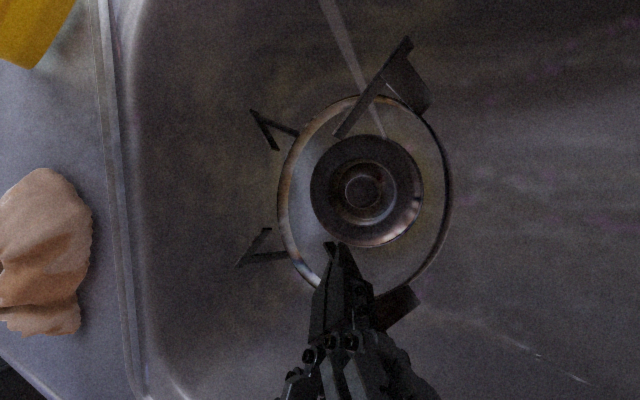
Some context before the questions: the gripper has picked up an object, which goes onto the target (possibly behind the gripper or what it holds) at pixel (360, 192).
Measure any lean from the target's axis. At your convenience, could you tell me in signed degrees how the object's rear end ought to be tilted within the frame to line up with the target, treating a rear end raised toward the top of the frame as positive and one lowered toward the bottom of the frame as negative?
-10°
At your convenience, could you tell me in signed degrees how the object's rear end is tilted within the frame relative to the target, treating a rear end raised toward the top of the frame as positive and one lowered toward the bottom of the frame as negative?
+10°
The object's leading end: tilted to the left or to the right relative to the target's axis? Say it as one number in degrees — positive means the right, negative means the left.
21
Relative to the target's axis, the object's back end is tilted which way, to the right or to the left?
Left
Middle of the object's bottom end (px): [346, 196]
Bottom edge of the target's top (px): [359, 236]
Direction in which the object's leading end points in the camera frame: [0.68, 0.09, 0.73]
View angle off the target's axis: 13 degrees
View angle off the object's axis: 37 degrees
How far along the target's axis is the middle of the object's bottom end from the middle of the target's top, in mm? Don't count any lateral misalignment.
Unclear from nearly end-on: about 52 to 81 mm. A side view would help.
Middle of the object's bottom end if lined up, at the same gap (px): [346, 197]
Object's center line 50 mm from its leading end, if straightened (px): [328, 203]
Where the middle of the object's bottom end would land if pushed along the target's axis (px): [360, 191]
